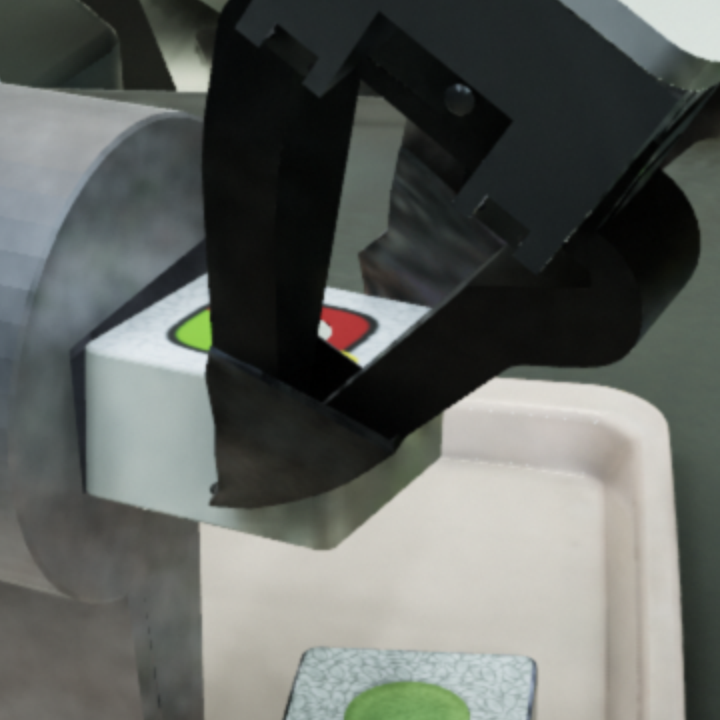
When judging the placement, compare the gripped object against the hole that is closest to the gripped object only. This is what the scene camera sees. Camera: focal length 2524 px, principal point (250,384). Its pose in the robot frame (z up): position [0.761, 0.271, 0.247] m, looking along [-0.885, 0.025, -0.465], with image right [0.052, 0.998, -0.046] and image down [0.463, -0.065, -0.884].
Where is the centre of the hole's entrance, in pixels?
(149,360)
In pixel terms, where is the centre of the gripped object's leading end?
(150,375)
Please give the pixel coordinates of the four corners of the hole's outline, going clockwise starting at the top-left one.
(68,349), (211,232), (220,370), (83,495)
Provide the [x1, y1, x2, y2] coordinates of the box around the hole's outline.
[68, 232, 220, 495]
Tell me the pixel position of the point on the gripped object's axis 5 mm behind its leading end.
(181,382)
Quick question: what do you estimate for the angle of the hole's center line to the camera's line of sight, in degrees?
62 degrees
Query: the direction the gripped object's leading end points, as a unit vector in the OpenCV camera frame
[-0.88, -0.19, 0.43]
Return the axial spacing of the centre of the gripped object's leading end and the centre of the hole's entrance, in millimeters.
1.1 mm
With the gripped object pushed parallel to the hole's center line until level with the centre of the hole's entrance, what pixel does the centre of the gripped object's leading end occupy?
(143,374)
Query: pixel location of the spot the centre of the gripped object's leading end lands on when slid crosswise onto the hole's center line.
(156,361)
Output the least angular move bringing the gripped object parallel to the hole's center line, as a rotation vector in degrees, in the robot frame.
[1, 0, 0]
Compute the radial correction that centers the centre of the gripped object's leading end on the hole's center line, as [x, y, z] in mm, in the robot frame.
[-1.5, 0.9, 1.3]
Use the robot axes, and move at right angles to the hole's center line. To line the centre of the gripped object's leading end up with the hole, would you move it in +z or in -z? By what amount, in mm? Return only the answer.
+z, 1.3 mm
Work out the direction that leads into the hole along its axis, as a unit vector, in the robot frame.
[-0.52, -0.85, 0.00]
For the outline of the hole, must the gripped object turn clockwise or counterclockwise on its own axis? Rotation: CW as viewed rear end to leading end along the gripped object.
Counterclockwise
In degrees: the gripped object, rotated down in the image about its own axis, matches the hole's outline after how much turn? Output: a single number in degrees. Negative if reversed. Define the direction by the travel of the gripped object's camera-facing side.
+7
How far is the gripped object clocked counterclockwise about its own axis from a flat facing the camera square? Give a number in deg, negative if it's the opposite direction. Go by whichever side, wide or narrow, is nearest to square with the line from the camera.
+25
